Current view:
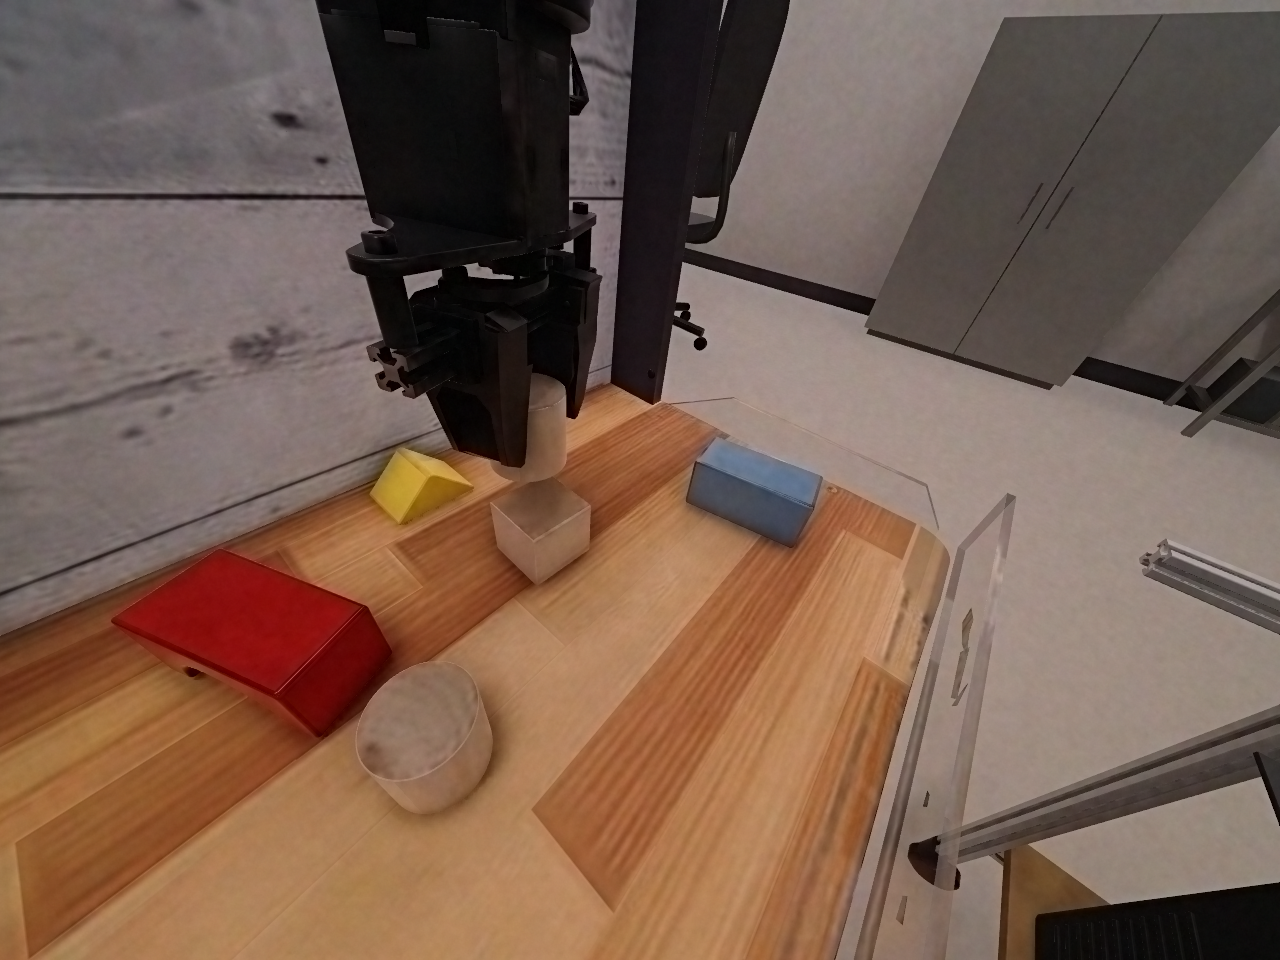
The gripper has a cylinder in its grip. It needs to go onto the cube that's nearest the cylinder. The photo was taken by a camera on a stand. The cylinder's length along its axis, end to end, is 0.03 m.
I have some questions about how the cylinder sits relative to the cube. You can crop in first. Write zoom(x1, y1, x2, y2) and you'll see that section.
zoom(430, 390, 650, 610)
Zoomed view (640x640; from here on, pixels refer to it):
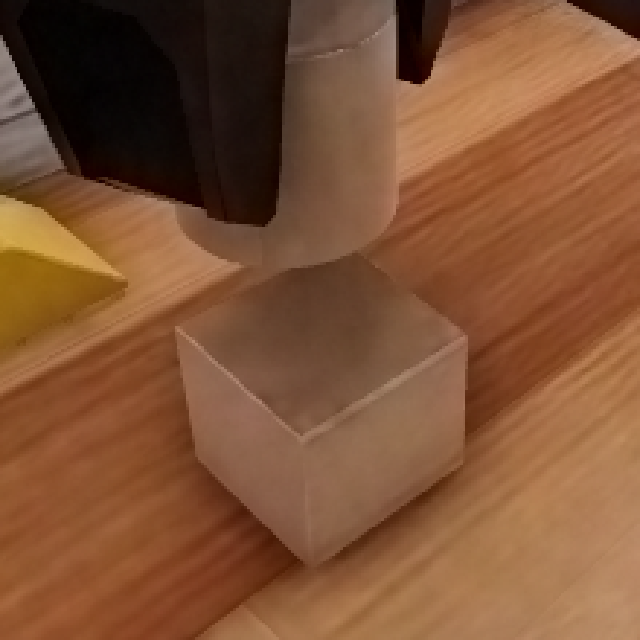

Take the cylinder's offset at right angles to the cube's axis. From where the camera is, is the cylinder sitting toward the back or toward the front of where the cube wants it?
back

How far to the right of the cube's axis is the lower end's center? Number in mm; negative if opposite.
-3.5

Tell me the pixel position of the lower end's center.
(288, 201)

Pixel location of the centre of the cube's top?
(323, 328)

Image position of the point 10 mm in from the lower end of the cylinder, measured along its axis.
(283, 139)

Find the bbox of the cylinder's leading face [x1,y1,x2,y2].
[174, 141, 396, 269]

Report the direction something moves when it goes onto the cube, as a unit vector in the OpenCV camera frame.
[-0.11, 0.77, 0.63]

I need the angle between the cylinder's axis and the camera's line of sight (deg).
53.6

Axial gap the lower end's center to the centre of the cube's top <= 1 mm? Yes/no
No

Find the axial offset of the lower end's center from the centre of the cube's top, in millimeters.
19.5

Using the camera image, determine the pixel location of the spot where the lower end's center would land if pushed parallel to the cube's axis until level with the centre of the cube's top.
(296, 308)

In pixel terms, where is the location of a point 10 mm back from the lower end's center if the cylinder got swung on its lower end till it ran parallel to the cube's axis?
(283, 139)
